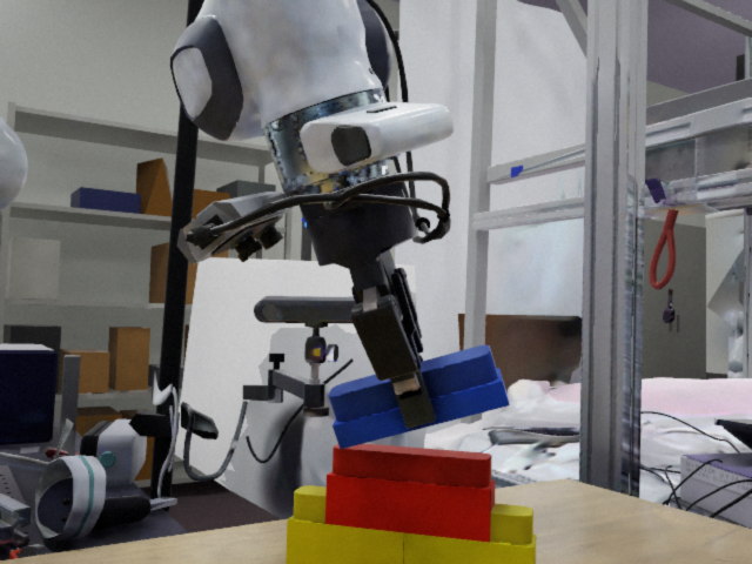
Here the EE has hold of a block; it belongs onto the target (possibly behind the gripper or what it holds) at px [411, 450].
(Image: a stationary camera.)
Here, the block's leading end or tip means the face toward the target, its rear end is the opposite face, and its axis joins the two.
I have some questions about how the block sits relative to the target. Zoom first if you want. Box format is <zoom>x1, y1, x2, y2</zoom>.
<zoom>320, 204, 680, 564</zoom>
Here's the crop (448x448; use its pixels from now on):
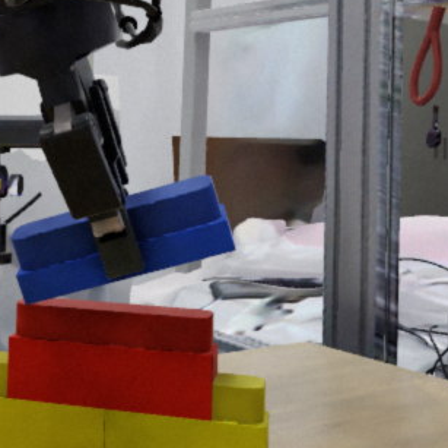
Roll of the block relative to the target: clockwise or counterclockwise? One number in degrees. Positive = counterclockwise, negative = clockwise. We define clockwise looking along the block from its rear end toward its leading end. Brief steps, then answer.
Across its leading end, its midline runs from (29, 294) to (233, 240)
Matched to the target, that would run from (32, 288) to (234, 246)
So it's rolled about 8° counterclockwise
=> 8
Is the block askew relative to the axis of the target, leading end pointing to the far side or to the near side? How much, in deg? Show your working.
If it were straight, the block would be seen about 82° from end-on
It's seen about 70° from end-on
Its rear end leans 82 - 70 = 12° to the near side, so its leading end points to the far side
=> Far side, 12 degrees
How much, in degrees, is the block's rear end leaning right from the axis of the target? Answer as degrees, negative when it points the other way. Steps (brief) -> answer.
Leading end at (129, 268)
10 mm back along its center line: (124, 252)
If it were straight, that would be at (130, 251)
The difference has a component of 5.3 px left
At about 1.68 px/mm, that's 5.3 / 1.68 = 3.2 mm
Its rear end leans asin(3.2 / 10) = 19° that way, so its leading end points right
=> -19
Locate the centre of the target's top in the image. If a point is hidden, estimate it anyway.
(113, 306)
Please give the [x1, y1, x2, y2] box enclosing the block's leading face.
[25, 231, 236, 305]
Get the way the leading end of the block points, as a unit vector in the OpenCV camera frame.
[0.30, 0.94, 0.14]
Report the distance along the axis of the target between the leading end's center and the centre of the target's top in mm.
27.7 mm
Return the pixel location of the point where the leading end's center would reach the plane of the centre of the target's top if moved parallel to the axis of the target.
(128, 315)
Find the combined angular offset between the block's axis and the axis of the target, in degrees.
22 degrees
